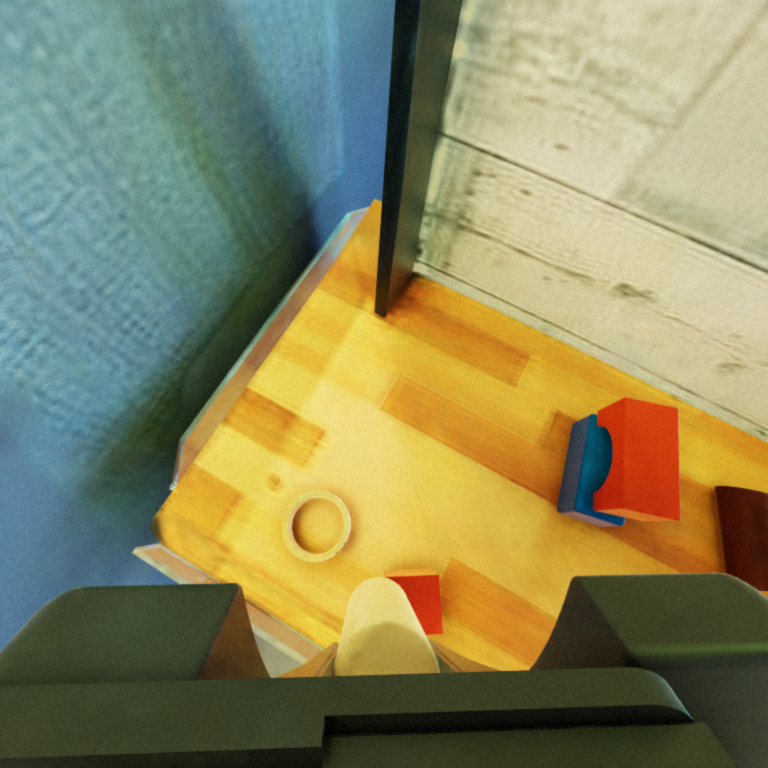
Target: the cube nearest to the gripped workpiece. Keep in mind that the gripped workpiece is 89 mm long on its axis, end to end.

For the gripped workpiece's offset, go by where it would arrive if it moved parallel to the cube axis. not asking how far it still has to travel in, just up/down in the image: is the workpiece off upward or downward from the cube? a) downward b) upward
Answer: b
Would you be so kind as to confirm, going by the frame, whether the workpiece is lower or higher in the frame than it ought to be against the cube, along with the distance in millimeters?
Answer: Higher, 2.0 mm
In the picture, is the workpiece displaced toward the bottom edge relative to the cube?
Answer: No
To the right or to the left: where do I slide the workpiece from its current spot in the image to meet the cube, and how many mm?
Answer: To the right, 18.9 mm
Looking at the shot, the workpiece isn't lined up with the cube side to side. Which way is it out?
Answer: Left
